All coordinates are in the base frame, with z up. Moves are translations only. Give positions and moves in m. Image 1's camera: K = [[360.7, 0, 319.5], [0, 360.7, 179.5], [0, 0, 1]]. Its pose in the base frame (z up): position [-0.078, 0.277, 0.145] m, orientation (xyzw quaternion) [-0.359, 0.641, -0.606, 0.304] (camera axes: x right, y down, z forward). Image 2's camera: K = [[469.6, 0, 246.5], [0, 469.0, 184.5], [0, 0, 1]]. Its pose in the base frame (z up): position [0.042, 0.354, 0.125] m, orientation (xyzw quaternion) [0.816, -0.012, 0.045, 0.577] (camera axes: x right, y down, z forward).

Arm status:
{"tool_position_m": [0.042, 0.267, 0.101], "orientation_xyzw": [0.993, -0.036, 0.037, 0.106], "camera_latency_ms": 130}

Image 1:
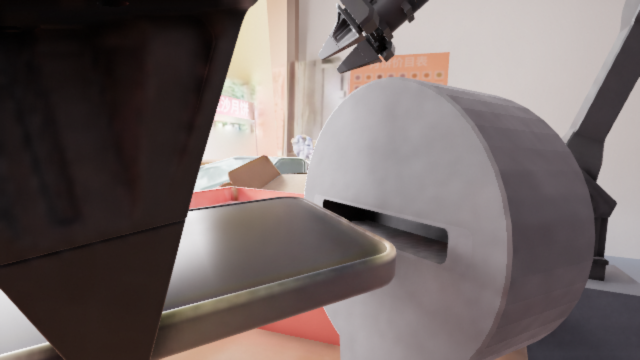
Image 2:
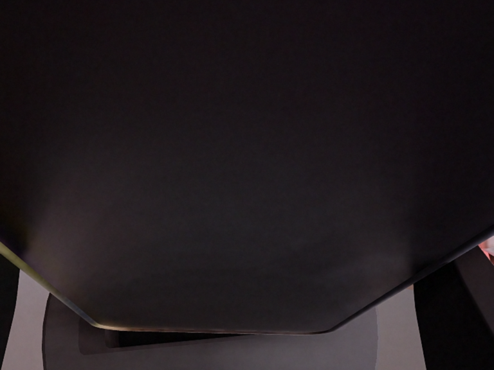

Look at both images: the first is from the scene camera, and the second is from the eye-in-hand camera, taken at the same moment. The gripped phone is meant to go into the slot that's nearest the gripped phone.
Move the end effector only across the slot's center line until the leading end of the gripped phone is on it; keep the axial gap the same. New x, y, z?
[0.043, 0.267, 0.101]

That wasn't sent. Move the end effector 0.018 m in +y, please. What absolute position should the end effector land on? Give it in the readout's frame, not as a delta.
[0.042, 0.285, 0.101]

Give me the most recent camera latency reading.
130 ms
